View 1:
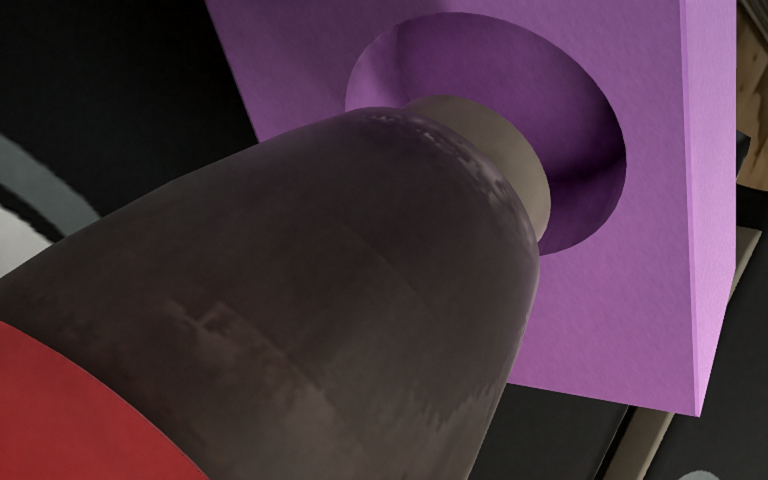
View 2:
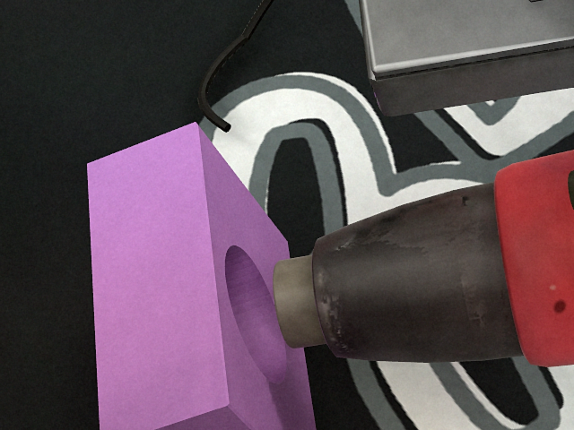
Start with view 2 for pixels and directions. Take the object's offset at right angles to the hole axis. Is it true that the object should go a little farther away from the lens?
Yes

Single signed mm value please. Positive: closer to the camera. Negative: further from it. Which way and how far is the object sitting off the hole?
3.0

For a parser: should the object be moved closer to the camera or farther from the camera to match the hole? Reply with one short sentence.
It should be moved farther from the camera.

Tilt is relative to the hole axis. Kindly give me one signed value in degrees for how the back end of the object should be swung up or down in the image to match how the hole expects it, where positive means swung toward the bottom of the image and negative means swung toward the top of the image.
-10°

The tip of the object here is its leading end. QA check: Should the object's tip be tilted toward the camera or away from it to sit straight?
The tip should be tilted 2° away from the camera.

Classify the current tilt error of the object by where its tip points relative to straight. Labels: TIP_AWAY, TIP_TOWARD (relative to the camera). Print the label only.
TIP_TOWARD
